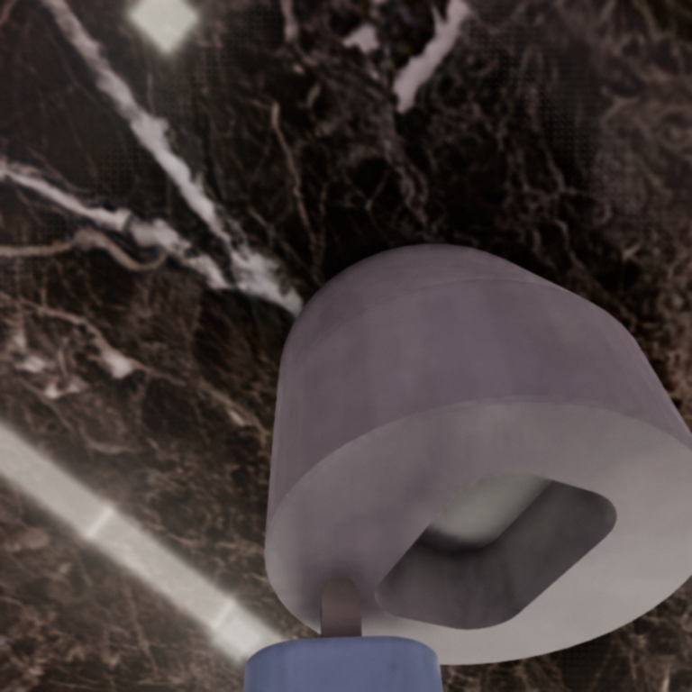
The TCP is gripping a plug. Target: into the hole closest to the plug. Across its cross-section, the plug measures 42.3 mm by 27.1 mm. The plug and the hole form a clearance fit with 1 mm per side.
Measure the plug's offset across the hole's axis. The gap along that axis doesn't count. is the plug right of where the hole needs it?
no
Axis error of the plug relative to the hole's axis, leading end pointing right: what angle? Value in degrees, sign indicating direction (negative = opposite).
0
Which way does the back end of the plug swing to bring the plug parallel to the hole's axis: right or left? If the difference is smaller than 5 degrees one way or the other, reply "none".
none
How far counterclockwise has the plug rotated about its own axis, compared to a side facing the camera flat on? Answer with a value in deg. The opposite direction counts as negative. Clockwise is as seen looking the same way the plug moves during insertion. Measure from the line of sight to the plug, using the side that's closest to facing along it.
0
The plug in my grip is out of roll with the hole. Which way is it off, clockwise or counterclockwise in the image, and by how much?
Counterclockwise, by 25°.
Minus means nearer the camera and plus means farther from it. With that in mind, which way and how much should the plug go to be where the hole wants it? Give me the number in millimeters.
-2 mm
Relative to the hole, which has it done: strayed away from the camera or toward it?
away
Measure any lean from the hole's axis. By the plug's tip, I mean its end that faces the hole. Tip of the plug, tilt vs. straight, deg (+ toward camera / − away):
3°
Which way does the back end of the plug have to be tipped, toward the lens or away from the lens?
Toward the lens
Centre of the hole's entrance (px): (488, 561)
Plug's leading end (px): (340, 599)
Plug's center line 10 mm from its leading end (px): (342, 658)
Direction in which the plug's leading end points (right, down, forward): [-0.04, -0.66, 0.75]
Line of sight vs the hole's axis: 58 degrees
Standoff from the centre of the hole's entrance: 3 mm
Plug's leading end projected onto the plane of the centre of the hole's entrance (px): (340, 581)
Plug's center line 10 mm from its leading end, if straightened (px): (341, 657)
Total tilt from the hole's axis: 3 degrees
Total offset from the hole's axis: 26 mm
